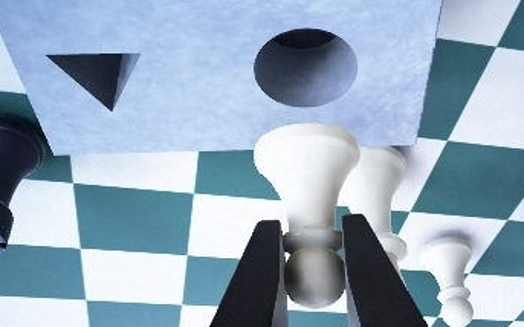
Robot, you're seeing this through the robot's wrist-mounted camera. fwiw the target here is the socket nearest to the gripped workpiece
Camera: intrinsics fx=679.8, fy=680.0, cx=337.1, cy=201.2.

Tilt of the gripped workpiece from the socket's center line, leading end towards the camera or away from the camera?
towards
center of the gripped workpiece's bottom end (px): (306, 146)
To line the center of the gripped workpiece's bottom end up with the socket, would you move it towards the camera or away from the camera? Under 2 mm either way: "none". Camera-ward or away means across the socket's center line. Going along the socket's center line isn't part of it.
towards
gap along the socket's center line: 17 mm
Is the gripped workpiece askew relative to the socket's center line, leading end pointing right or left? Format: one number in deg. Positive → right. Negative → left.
0
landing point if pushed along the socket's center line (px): (303, 85)
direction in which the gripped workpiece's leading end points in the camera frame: [-0.07, -0.91, 0.40]
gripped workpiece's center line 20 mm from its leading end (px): (312, 242)
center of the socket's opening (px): (306, 70)
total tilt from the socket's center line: 14°
